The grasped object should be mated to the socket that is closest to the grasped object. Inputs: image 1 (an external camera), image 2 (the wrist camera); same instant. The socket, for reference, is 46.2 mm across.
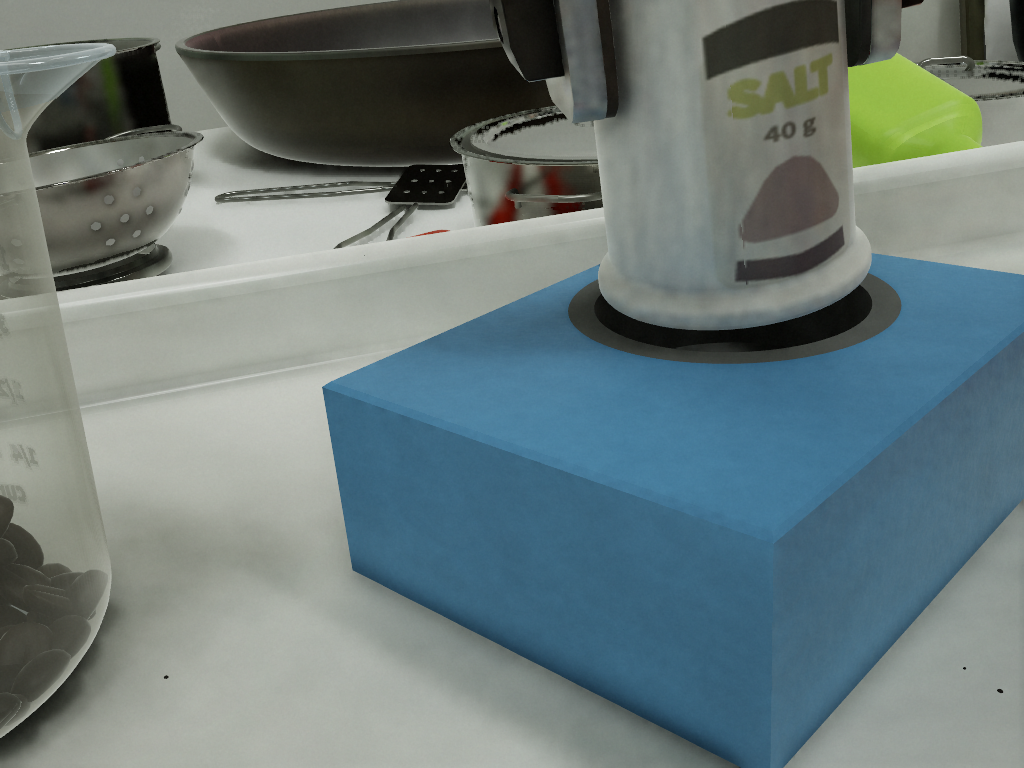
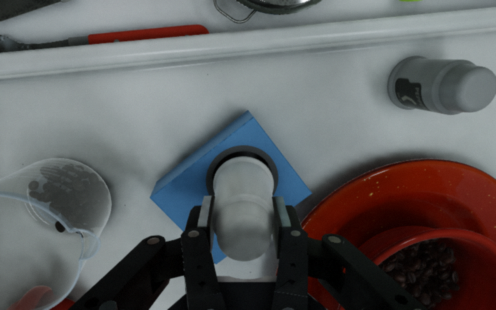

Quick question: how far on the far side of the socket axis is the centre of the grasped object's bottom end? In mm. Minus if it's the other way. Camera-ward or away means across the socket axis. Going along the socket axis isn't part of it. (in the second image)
0.7
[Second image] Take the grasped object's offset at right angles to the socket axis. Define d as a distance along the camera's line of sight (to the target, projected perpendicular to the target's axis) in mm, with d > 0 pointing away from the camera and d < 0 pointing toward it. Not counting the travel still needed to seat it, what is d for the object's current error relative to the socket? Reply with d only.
0.7
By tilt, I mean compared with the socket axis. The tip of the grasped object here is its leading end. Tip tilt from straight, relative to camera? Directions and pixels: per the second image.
2° toward the camera.
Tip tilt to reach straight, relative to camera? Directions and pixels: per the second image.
2° away from the camera.
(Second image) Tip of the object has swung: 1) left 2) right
2
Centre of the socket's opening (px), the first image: [729, 301]
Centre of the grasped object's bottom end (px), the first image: [731, 272]
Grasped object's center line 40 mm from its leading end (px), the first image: [711, 30]
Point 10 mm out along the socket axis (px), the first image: [729, 244]
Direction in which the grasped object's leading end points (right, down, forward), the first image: [0.17, 0.87, 0.47]
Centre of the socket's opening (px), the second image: [242, 180]
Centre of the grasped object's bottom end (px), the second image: [243, 183]
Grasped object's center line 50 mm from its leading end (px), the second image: [243, 220]
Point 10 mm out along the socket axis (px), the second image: [243, 185]
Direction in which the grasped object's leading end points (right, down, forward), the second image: [-0.02, -0.35, 0.94]
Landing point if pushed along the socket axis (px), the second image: [242, 181]
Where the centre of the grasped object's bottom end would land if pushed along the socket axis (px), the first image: [731, 302]
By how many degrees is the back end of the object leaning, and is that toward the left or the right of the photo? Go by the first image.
4°, toward the left.
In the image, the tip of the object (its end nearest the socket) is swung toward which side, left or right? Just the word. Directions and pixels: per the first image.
right
